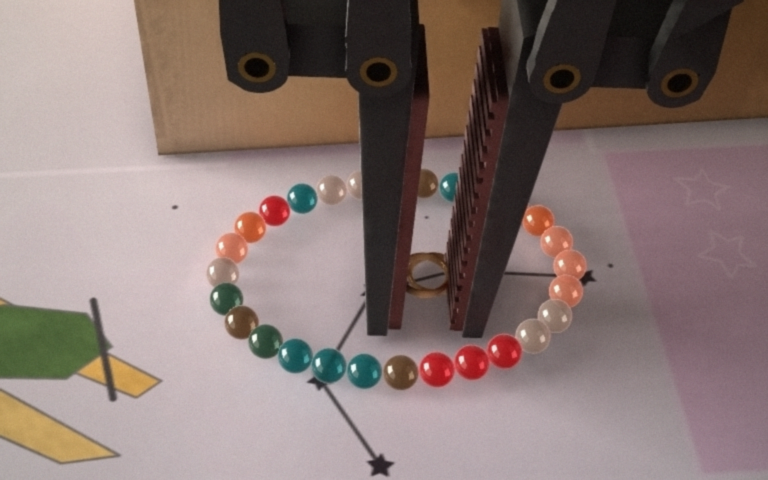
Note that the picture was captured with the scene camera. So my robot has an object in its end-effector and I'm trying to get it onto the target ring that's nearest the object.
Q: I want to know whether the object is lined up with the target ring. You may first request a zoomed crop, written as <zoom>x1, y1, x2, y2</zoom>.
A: <zoom>340, 200, 480, 340</zoom>
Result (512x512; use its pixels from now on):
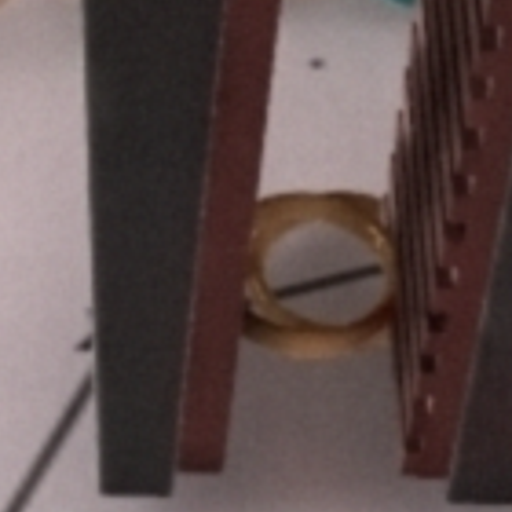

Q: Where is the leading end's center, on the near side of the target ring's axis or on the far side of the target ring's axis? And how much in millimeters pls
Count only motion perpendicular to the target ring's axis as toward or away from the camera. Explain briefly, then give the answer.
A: Leading end at (309, 284), target ring at (338, 255)
Gap along the axis ≈ 1.6 mm
Pushed straight on, it lands at (309, 299)
Its miss has a component of 45.3 px to the near side
Scale that way ≈ 11.93 px/mm
Offset = 45.3 / 11.93 = 3.8 mm
Answer: Near side, 3.8 mm

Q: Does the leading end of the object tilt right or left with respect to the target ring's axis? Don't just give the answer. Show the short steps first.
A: Leading end at (309, 284)
10 mm back along its center line: (324, 182)
If it were straight, that would be at (314, 181)
The difference has a component of 10.7 px right
At about 16.16 px/mm, that's 10.7 / 16.16 = 0.7 mm
Its rear end leans asin(0.7 / 10) = 4° that way, so its leading end points left
Answer: Left
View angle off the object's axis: 39°
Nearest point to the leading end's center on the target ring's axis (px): (338, 239)
